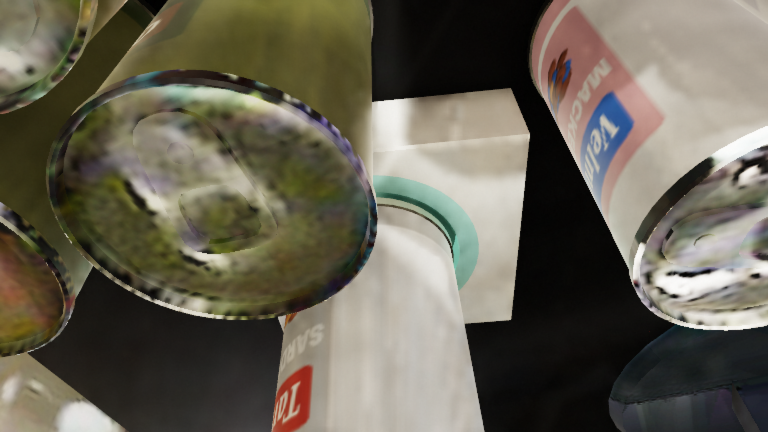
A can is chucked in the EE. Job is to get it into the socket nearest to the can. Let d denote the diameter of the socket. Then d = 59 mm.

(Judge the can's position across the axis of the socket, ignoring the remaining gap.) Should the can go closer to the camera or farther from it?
Farther
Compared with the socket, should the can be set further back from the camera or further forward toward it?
Further back
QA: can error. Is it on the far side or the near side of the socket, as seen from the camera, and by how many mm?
Near side, 5.5 mm
